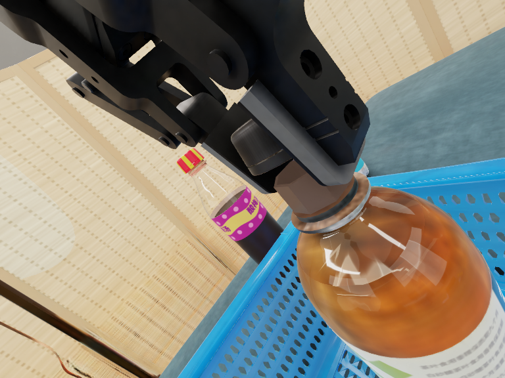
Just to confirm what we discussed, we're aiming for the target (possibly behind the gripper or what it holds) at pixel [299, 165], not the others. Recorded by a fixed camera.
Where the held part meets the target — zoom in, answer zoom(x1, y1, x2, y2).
zoom(230, 110, 350, 230)
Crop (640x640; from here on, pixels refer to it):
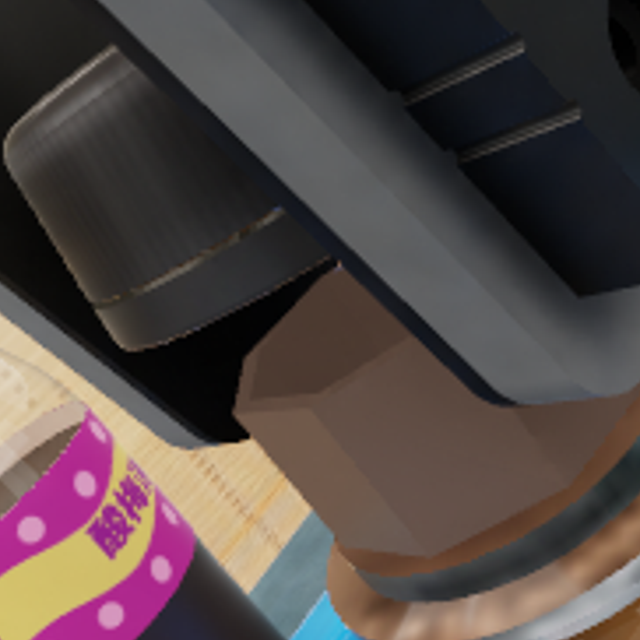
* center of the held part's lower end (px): [302, 229]
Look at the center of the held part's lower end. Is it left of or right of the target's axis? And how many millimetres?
1.0 mm left
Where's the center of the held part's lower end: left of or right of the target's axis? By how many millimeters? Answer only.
1.0 mm left
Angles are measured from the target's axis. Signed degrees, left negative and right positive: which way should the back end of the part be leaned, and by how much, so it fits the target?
-6.1°
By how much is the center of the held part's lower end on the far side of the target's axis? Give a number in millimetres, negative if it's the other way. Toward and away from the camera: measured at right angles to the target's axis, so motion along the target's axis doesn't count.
+2.3
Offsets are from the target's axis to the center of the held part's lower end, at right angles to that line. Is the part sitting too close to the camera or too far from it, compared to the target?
Too far
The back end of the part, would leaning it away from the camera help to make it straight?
No
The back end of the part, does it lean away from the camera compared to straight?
Yes
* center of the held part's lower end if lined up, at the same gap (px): [319, 226]
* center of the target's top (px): [372, 297]
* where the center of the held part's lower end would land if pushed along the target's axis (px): [354, 297]
